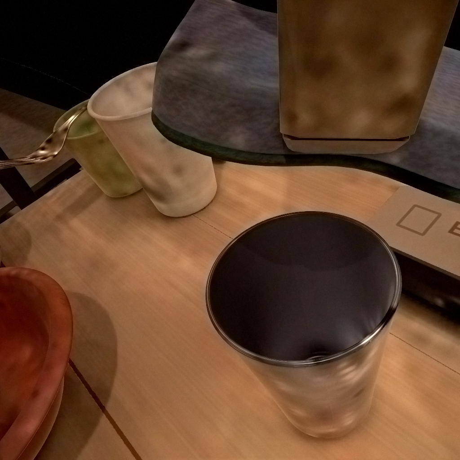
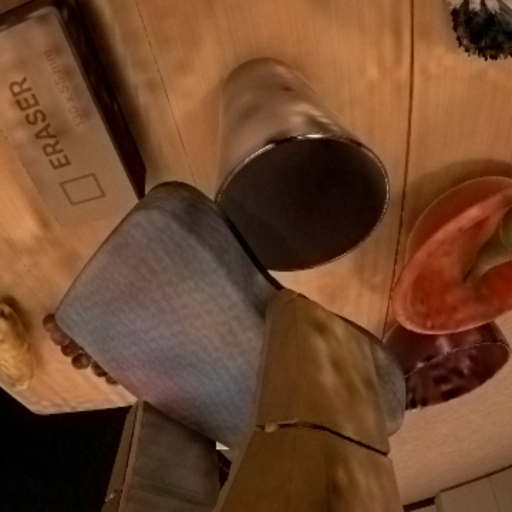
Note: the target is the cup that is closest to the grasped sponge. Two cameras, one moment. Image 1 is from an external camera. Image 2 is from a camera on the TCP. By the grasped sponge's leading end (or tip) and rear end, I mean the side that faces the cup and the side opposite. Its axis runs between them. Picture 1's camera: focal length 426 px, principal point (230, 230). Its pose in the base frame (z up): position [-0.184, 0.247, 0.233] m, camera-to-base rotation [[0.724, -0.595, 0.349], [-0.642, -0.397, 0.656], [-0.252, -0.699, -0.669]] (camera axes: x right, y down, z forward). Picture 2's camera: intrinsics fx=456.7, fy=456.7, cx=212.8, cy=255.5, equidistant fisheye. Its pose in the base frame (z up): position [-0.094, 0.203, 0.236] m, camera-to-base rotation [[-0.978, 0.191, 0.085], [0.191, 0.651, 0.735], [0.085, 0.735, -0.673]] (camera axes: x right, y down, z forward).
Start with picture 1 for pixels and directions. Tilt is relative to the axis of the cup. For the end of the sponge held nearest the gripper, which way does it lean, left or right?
right

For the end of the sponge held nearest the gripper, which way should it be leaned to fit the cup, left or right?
left

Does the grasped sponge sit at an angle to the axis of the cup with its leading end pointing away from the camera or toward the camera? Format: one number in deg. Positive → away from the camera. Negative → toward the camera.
2

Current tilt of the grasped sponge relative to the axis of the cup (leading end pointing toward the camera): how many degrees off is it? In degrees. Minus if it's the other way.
-2

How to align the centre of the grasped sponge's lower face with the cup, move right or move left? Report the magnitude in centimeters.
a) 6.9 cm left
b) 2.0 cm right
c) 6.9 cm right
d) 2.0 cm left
d

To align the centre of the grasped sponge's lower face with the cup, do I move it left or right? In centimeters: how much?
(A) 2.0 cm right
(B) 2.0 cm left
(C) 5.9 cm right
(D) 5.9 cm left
B

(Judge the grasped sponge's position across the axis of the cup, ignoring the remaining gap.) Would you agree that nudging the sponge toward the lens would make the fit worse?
No

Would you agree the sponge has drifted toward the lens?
No
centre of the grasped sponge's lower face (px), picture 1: (328, 118)
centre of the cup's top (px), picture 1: (297, 276)
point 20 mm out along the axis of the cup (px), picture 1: (289, 240)
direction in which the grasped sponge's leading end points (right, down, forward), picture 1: [-0.15, 0.68, 0.71]
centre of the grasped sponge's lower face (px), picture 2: (241, 338)
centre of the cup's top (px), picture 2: (304, 212)
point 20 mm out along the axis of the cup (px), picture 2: (316, 248)
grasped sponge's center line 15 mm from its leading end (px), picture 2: (232, 369)
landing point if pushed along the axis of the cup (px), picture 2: (226, 238)
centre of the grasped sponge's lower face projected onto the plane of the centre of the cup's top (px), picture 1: (339, 219)

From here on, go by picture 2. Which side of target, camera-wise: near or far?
Far.
